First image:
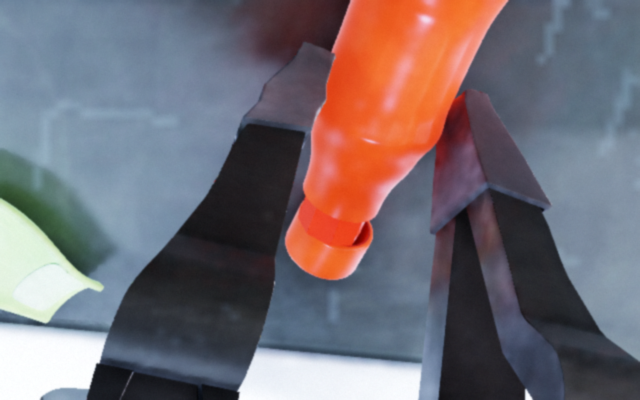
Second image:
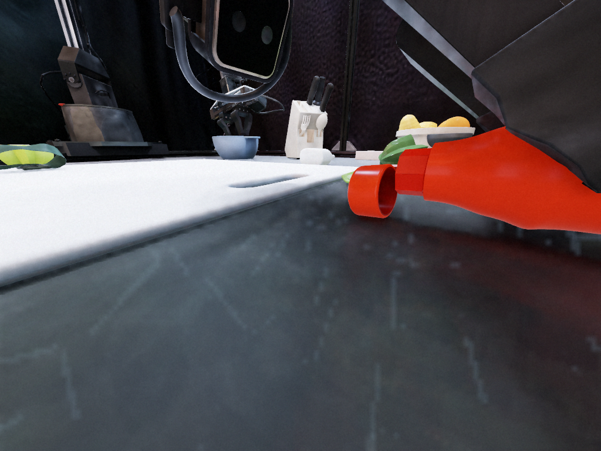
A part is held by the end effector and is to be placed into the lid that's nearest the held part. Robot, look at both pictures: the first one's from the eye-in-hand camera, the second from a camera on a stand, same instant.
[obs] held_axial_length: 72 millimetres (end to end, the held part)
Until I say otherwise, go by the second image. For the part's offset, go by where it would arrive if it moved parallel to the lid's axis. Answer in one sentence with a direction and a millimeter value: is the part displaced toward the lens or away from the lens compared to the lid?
It is displaced 3.0 mm away from the lens.

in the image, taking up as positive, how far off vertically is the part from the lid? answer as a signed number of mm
+7.0 mm

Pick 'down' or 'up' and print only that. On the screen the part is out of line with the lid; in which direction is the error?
up

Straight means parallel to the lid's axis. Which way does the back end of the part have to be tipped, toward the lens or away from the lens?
Toward the lens

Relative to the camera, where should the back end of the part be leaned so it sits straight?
Toward the camera

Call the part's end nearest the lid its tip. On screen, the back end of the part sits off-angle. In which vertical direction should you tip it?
Up

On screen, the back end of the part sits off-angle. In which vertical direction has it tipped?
Down
